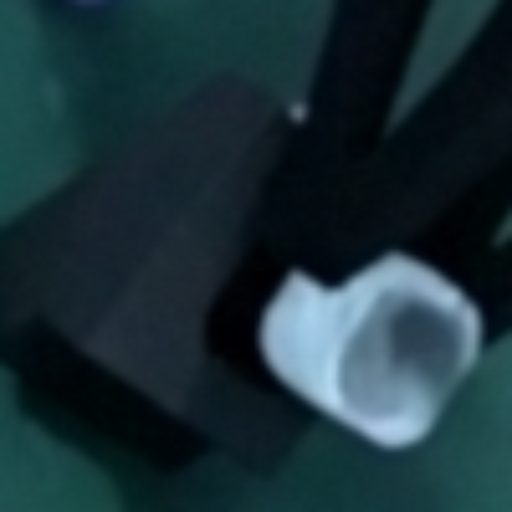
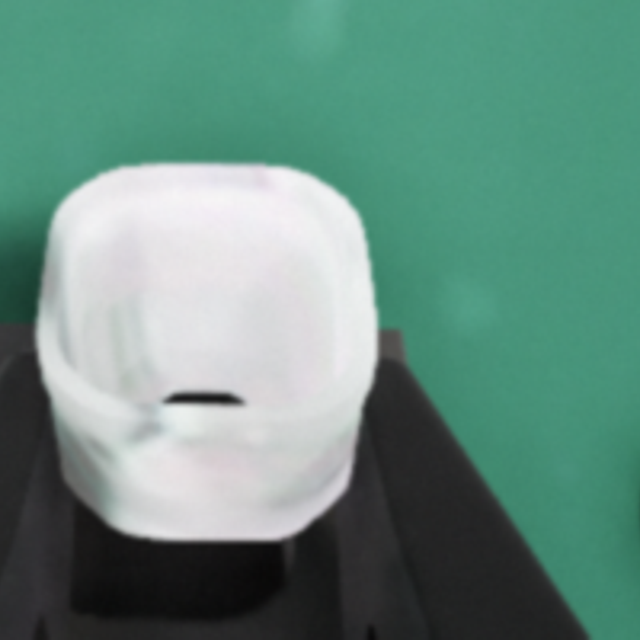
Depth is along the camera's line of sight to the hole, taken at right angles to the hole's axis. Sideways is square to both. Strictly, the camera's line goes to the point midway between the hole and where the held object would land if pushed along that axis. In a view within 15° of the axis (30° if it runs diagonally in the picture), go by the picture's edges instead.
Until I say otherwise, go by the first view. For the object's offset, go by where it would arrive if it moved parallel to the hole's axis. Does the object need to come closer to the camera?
No.

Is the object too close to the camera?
Yes.

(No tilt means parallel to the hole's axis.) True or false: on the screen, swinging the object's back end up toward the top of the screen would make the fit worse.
True

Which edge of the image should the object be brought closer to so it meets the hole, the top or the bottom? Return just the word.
bottom

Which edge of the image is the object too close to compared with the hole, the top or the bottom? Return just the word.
top

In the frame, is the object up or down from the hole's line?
It's up from the line in the frame.
